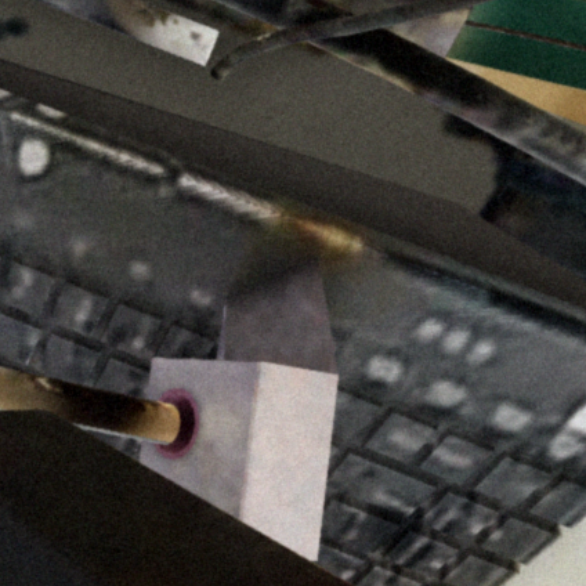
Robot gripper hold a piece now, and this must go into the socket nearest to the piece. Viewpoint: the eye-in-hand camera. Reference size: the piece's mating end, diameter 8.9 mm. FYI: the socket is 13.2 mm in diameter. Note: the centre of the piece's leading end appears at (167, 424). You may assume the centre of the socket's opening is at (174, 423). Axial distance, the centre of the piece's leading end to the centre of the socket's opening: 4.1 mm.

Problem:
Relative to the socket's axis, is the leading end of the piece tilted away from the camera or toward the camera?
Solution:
toward
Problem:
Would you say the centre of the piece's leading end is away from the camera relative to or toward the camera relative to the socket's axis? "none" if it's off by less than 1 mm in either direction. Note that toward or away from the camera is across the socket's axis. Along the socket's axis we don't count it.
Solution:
toward
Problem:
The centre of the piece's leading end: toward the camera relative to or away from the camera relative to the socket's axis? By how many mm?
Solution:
toward, 2.9 mm
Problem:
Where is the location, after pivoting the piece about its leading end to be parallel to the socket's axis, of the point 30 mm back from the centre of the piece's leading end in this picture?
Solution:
(50, 409)
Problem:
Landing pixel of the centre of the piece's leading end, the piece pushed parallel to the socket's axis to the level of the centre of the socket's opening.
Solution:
(182, 426)
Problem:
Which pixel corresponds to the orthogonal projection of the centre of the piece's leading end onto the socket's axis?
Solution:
(159, 421)
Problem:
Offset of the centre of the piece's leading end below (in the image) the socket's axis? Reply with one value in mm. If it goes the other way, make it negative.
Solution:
0.4
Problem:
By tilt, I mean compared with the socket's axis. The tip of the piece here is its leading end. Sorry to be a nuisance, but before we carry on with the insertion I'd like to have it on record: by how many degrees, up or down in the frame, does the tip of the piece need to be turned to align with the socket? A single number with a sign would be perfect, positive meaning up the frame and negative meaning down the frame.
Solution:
+4°
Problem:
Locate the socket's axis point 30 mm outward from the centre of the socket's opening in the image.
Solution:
(60, 409)
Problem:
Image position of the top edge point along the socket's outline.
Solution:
(177, 393)
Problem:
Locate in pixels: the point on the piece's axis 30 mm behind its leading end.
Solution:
(47, 399)
